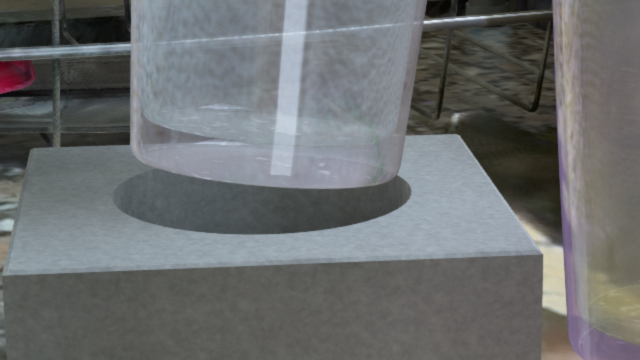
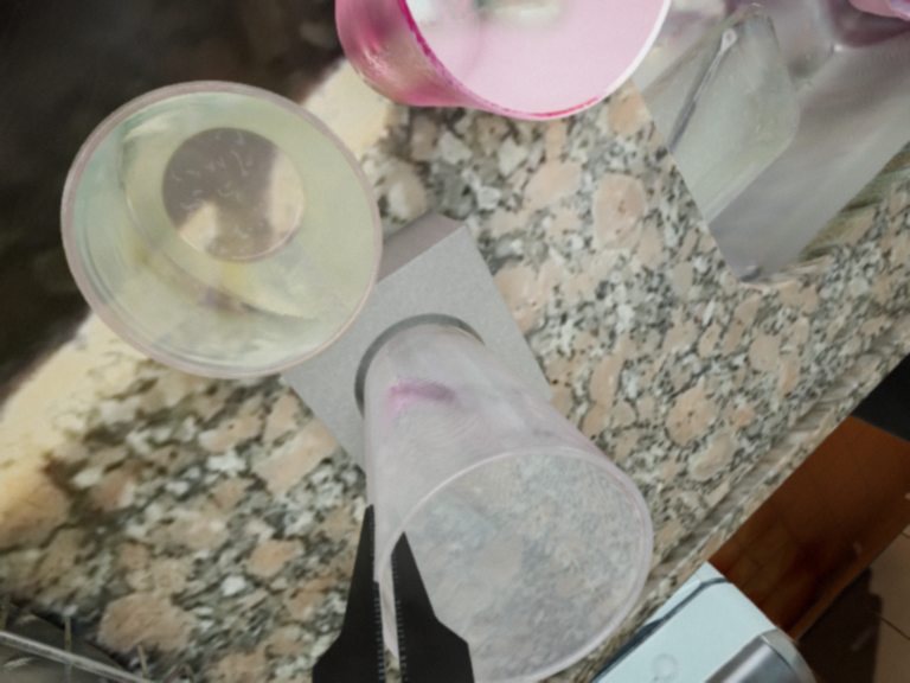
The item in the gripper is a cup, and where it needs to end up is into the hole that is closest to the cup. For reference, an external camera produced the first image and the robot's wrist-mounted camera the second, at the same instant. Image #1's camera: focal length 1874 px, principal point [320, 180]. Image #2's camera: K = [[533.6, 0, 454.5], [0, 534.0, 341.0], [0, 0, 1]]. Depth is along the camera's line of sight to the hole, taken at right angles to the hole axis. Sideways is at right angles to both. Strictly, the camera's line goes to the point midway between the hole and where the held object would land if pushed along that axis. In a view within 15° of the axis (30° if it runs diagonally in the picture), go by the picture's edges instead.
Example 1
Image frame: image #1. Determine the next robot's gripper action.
Swing the cup's back end 6° left and 6° towards the camera, pivoting on its leading end. Then slide it straight in.
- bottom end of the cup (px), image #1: [264, 167]
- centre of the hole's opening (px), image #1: [262, 191]
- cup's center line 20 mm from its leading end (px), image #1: [272, 69]
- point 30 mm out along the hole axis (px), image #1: [259, 47]
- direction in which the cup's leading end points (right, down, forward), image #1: [-0.09, 0.98, 0.15]
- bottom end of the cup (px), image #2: [430, 384]
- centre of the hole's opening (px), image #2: [425, 381]
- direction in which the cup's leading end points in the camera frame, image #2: [-0.23, -0.31, 0.92]
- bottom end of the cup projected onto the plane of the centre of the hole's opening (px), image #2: [426, 379]
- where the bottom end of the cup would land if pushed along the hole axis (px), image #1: [265, 192]
